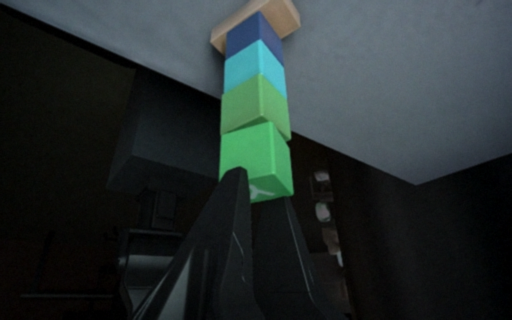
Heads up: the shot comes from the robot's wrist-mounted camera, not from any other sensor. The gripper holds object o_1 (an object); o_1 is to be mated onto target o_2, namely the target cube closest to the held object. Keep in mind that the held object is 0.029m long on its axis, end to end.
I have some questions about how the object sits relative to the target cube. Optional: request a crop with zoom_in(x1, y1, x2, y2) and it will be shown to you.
zoom_in(180, 80, 310, 210)
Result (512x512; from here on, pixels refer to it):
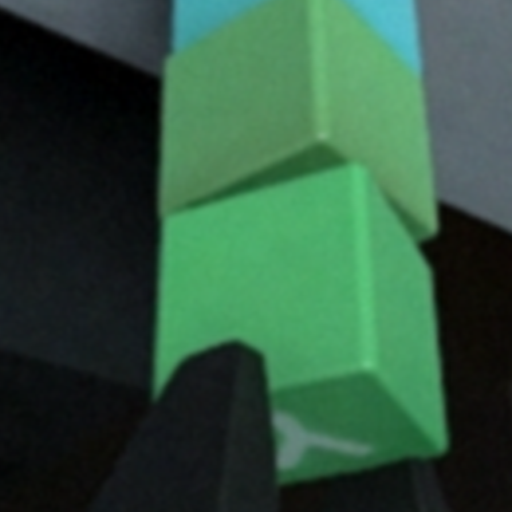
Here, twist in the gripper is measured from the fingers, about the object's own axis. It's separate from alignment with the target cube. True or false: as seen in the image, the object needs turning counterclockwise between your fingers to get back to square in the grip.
True
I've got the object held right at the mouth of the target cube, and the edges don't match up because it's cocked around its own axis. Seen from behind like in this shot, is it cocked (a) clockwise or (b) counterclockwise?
a
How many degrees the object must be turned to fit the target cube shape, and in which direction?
13° counterclockwise
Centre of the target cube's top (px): (300, 228)
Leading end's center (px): (300, 242)
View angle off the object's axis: 57 degrees
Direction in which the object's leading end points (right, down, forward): [-0.02, -0.87, 0.49]
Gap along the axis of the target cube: 2.1 mm
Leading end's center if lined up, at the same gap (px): (300, 241)
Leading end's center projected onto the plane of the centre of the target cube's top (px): (300, 230)
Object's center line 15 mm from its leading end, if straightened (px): (304, 337)
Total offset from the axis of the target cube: 0.4 mm
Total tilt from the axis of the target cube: 1 degree
